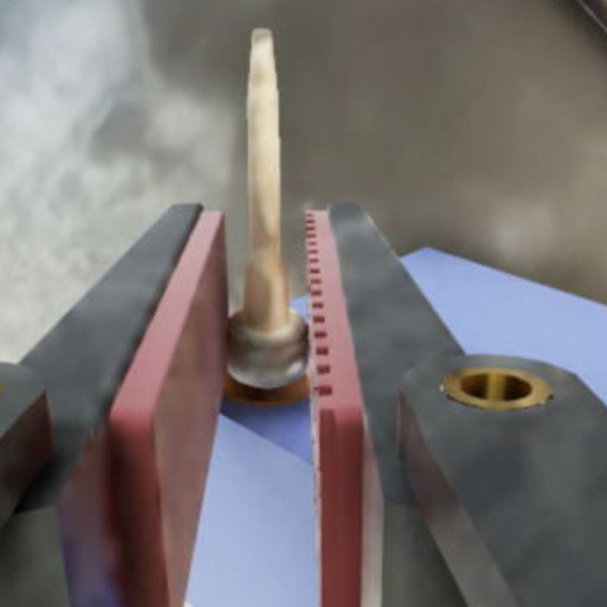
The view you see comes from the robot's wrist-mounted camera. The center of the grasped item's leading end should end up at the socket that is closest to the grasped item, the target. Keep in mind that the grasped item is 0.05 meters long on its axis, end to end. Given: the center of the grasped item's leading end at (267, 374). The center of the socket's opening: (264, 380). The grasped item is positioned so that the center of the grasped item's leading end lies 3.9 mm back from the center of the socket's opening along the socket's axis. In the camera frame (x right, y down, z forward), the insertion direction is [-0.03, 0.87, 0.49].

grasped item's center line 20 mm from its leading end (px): (265, 258)
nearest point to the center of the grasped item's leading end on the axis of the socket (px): (265, 358)
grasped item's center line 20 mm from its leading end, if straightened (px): (270, 245)
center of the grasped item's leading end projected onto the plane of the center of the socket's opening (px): (267, 396)

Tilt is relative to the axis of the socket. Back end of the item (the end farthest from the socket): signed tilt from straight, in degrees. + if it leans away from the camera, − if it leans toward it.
-11°

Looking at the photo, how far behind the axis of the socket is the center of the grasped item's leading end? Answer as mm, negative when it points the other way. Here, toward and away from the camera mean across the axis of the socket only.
-4.9

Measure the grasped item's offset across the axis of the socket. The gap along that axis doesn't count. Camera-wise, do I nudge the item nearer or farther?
farther

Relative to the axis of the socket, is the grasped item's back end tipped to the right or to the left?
left
